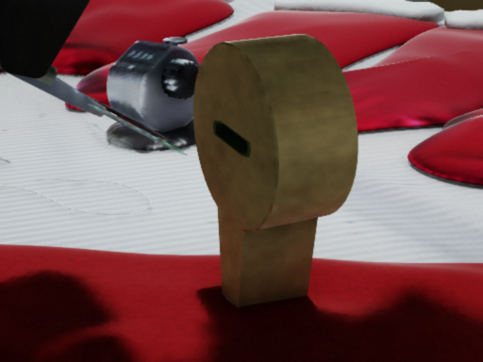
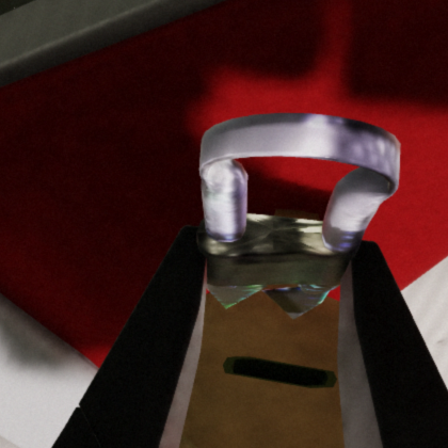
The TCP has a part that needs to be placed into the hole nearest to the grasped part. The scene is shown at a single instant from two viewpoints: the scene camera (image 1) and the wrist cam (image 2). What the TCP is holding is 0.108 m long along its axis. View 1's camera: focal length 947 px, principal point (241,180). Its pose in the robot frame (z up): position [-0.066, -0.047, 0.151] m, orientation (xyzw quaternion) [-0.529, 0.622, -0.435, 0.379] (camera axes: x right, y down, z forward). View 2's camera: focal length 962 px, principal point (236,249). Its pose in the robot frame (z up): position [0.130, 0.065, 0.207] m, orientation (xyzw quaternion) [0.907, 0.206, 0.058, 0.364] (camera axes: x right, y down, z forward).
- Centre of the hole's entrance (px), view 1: (231,138)
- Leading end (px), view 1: (179,148)
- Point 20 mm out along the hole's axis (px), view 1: (169,147)
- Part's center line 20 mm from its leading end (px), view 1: (122,119)
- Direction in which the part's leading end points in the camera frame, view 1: [0.72, 0.37, 0.58]
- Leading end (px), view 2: (259,314)
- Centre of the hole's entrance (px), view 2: (279,372)
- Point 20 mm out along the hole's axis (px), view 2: (294,311)
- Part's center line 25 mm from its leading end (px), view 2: (265,291)
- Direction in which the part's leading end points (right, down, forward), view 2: [-0.02, 0.23, 0.97]
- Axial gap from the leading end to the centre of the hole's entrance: 19.8 mm
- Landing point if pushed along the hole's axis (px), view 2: (247,374)
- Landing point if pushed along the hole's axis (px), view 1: (241,138)
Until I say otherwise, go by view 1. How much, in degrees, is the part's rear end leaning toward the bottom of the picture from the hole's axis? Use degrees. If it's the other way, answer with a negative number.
-30
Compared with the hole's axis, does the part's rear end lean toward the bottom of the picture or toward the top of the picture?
Up
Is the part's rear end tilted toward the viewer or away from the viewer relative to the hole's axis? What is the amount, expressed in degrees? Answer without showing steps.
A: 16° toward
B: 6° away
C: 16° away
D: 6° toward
A
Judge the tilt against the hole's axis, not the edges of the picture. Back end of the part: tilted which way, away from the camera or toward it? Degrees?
Toward the camera, 16°
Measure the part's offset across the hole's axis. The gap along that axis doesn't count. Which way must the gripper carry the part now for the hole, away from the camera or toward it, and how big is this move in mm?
Away from the camera, 7.3 mm.
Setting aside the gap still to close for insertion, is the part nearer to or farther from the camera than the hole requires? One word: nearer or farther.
nearer
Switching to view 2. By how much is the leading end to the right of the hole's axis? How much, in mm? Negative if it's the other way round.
-6.8
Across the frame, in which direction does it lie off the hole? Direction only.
left
